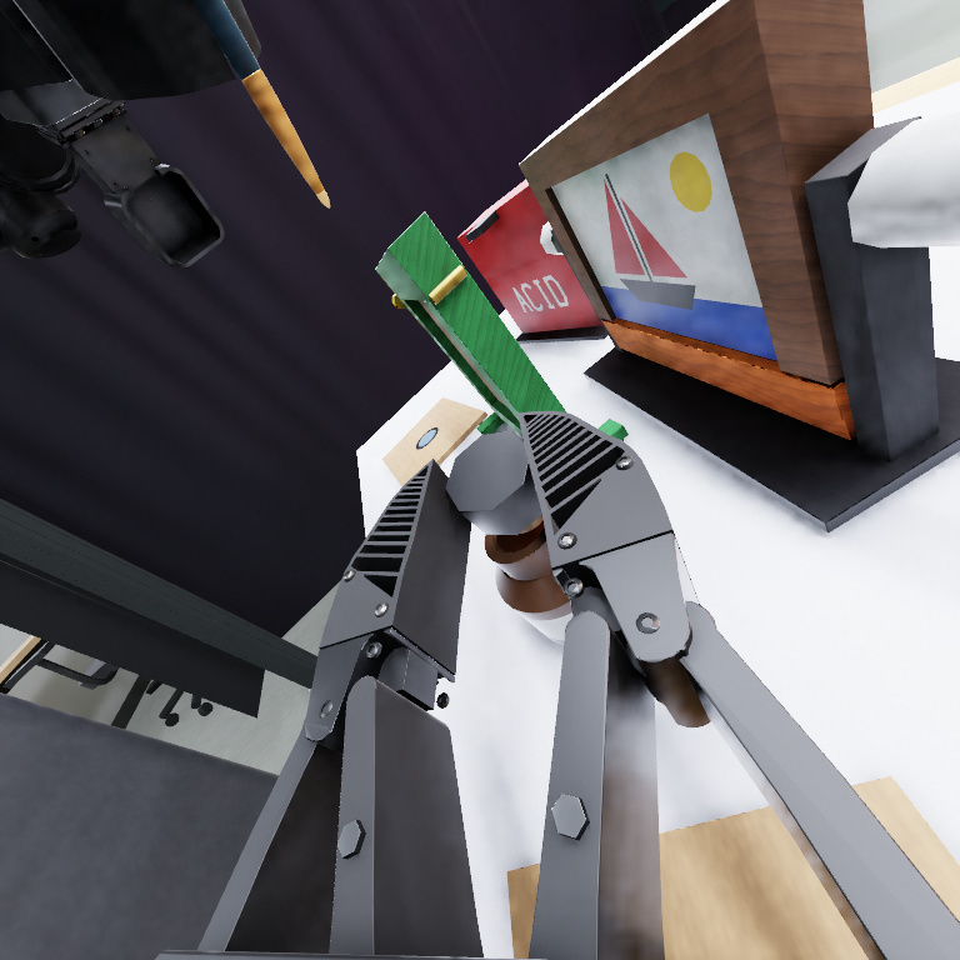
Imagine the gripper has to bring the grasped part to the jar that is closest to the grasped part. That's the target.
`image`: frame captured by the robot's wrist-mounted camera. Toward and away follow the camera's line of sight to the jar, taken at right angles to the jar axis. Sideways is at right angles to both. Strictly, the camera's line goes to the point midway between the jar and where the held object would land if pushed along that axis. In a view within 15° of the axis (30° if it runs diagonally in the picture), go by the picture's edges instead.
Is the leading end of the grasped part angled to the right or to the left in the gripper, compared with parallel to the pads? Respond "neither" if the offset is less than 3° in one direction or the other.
neither

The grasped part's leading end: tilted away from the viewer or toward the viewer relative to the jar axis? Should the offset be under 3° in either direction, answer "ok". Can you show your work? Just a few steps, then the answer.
Leading end at (524, 510)
20 mm back along its center line: (499, 483)
If it were straight, that would be at (492, 476)
The difference has a component of 8.0 px toward the viewer
At about 1.48 px/mm, that's 8.0 / 1.48 = 5.4 mm
Its rear end leans asin(5.4 / 20) = 16° that way, so its leading end points away from the viewer
=> away
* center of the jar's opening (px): (519, 524)
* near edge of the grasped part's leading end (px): (540, 525)
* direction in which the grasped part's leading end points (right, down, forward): [0.50, 0.50, 0.70]
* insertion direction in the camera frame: [0.61, 0.63, 0.49]
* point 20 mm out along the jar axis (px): (487, 492)
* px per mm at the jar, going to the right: 2.6
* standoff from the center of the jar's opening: 4.1 mm
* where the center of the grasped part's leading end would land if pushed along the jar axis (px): (530, 516)
